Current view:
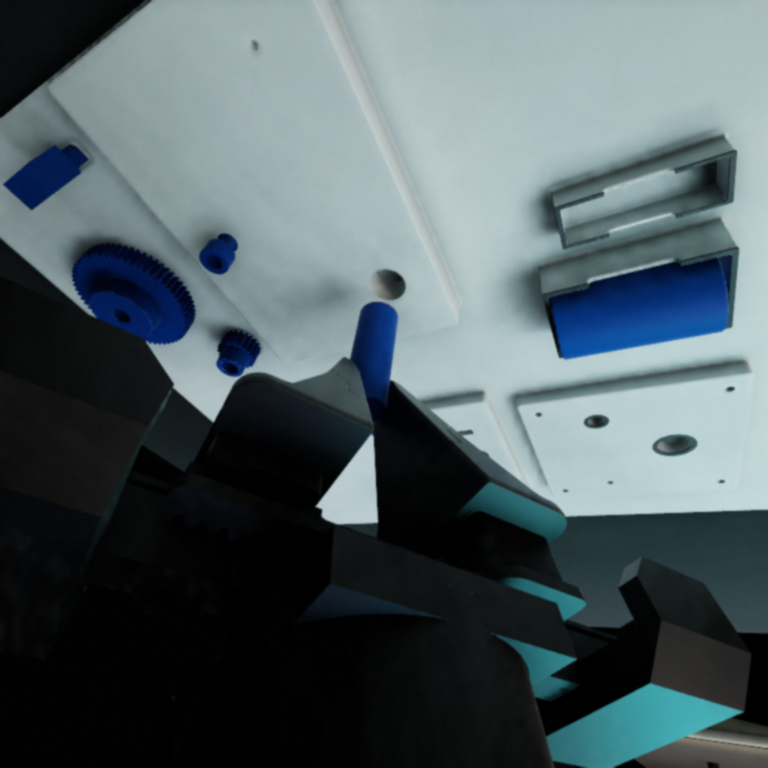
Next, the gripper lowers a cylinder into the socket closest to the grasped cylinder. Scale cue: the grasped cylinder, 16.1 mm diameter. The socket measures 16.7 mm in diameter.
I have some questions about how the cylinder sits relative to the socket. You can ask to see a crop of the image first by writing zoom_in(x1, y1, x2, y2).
zoom_in(300, 250, 500, 450)
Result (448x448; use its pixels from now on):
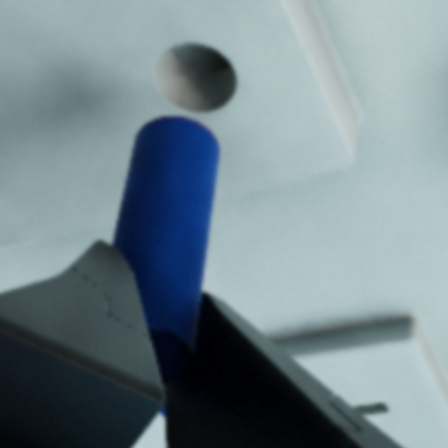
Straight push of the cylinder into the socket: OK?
No. Swing the cylinder's back end 3.5° left, pivoting on its leading end. Then slide it straight in.
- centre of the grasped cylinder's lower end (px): [177, 148]
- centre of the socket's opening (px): [194, 79]
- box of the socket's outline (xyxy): [153, 43, 236, 112]
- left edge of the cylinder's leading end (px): [135, 138]
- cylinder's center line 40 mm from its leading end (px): [148, 312]
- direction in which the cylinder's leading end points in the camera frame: [0.11, -0.76, 0.64]
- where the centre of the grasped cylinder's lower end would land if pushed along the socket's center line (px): [196, 78]
